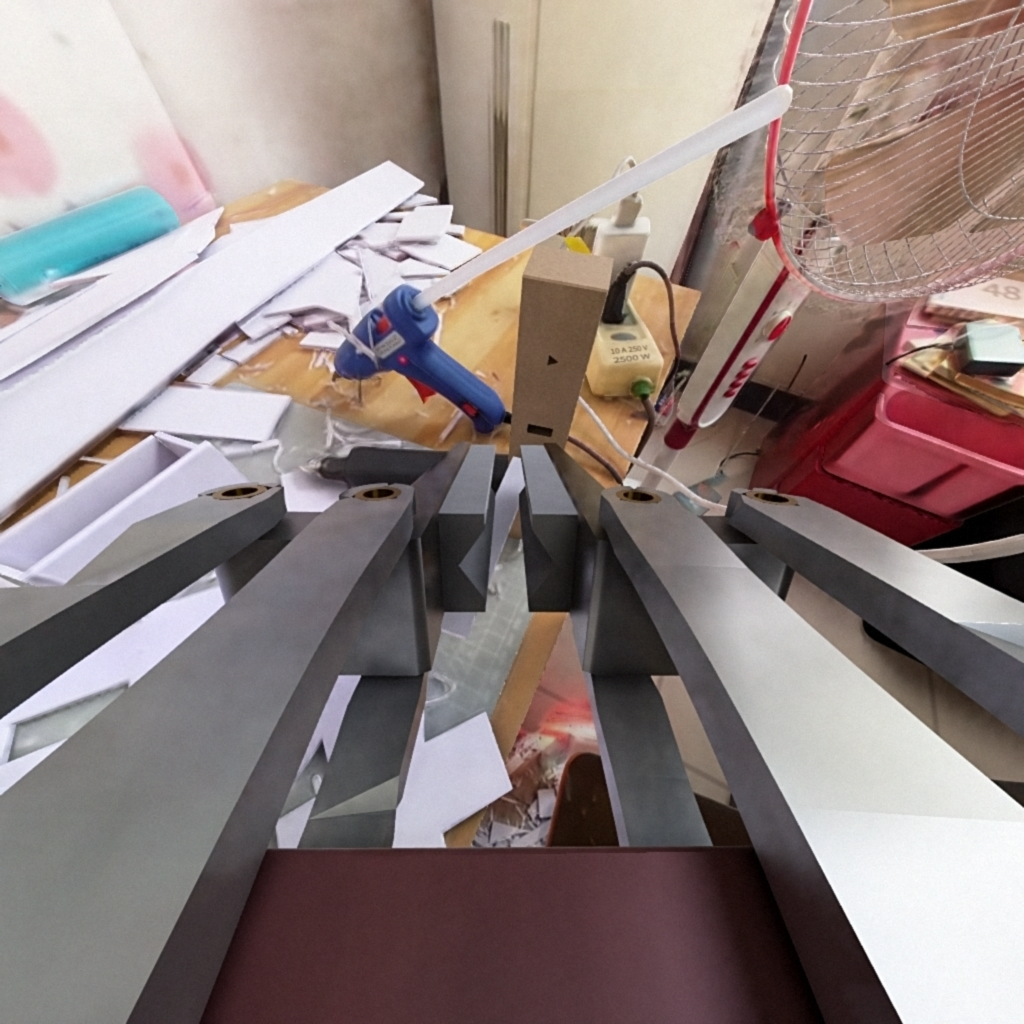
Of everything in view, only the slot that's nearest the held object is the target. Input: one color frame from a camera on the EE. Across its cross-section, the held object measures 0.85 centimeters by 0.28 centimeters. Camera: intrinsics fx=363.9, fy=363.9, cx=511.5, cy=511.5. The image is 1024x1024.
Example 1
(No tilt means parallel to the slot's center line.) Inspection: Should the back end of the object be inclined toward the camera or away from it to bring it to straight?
The back end should be inclined 4° away from the camera.
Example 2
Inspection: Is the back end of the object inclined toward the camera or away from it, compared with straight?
The back end is inclined 4° toward the camera.
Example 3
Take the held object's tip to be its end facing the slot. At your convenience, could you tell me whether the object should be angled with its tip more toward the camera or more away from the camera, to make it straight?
Toward
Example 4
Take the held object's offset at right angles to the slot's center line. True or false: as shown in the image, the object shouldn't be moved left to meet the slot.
True
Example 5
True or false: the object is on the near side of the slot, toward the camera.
True
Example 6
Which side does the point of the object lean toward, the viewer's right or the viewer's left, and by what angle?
The viewer's right, 6°
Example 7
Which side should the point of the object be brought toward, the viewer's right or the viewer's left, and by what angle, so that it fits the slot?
The viewer's left, 6°
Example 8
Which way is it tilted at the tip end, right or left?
right
